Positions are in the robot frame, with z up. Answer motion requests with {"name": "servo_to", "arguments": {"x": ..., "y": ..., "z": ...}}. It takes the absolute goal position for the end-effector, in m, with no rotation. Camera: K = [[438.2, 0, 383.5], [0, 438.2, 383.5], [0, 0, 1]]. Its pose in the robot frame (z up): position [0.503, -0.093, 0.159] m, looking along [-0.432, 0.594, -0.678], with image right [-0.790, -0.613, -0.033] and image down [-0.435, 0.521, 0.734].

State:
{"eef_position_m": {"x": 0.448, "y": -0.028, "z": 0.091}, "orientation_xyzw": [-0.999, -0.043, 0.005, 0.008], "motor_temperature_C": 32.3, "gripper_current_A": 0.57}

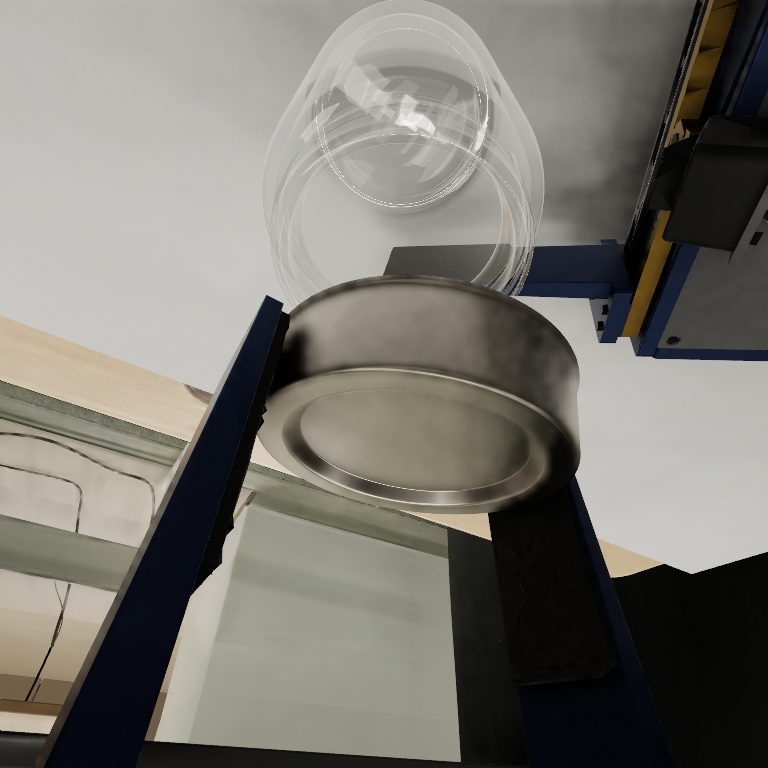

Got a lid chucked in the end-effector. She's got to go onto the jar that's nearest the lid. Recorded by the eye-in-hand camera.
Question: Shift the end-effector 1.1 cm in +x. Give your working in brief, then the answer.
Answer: Now at {"x": 0.448, "y": -0.028, "z": 0.091}
Move by {"x": 0.011, "y": 0.000, "z": 0.000}
x: 0.448 + 0.011 = 0.459
y: -0.028 + 0.000 = -0.028
z: 0.091 + 0.000 = 0.091
Final answer: {"name": "servo_to", "arguments": {"x": 0.459, "y": -0.028, "z": 0.091}}

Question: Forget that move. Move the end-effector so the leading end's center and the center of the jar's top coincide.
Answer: {"name": "servo_to", "arguments": {"x": 0.467, "y": -0.043, "z": 0.075}}
